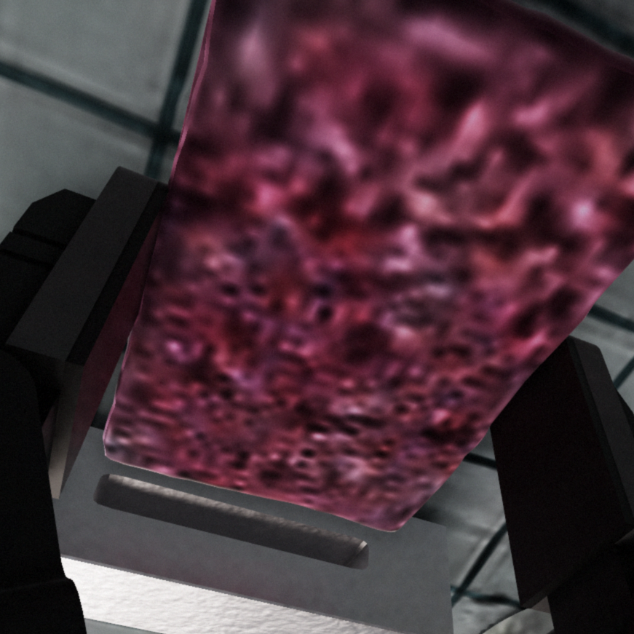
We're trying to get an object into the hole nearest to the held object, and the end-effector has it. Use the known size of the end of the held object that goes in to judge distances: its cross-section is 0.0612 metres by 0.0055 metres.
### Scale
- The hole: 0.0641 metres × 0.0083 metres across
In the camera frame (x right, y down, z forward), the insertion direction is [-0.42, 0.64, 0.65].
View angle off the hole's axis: 33°
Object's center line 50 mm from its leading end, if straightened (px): (365, 315)

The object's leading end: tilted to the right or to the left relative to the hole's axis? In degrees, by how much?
Right, 1°
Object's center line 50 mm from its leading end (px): (363, 308)
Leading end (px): (259, 492)
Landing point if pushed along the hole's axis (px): (227, 546)
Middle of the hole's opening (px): (240, 523)
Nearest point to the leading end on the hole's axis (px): (273, 469)
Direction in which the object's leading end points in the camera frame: [-0.41, 0.66, 0.62]
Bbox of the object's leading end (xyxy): [103, 445, 395, 534]

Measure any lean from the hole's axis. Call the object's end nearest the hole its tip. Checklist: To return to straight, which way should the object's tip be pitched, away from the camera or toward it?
The tip should be pitched 2° away from the camera.

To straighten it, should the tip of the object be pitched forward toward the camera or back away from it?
The tip should be pitched back away from the camera.

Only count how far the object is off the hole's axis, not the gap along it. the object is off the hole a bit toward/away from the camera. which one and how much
toward, 6.6 mm
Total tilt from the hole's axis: 2°
